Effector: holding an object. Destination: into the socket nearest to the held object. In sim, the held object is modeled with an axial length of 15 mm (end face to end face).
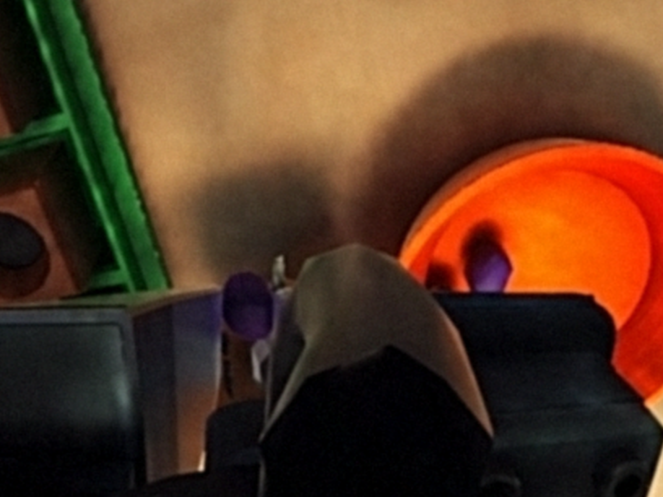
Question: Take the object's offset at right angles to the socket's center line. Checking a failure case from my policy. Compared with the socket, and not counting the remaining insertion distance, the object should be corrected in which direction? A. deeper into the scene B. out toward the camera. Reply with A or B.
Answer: B

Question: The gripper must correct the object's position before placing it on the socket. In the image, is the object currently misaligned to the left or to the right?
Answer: To the left

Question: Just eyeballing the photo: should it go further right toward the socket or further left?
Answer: It should go further right.

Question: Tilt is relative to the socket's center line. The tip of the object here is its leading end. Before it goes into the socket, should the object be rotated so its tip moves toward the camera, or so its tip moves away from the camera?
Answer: It should be rotated so its tip moves away from the camera.

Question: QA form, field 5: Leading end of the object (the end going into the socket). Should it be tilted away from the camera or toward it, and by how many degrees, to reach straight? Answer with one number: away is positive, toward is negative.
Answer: 15.9°
